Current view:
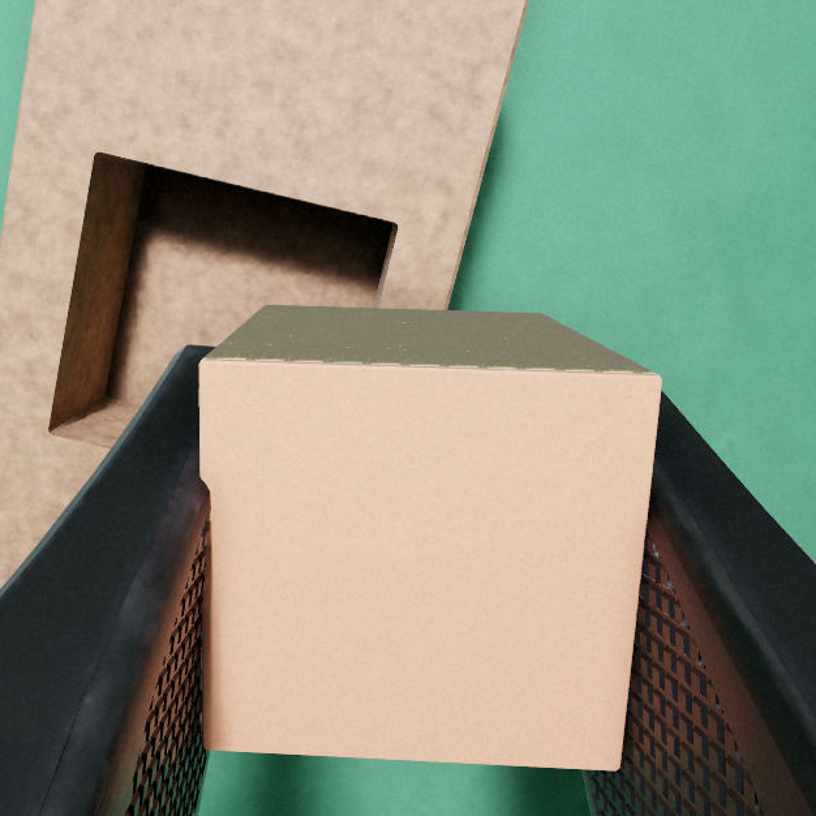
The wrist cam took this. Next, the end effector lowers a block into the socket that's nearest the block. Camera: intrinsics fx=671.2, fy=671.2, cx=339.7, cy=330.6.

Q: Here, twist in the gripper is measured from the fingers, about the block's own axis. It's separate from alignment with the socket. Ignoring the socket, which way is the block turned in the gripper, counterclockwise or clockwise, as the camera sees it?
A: It's turned counterclockwise in the gripper.

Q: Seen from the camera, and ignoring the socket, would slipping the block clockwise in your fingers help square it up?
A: Yes

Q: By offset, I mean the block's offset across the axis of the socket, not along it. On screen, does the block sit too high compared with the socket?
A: No

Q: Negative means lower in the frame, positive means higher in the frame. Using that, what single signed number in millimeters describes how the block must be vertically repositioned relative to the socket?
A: +11.3 mm

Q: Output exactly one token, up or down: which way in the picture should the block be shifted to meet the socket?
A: up

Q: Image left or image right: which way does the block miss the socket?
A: Image right

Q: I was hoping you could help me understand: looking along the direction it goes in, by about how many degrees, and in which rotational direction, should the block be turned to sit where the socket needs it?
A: 11.7° clockwise
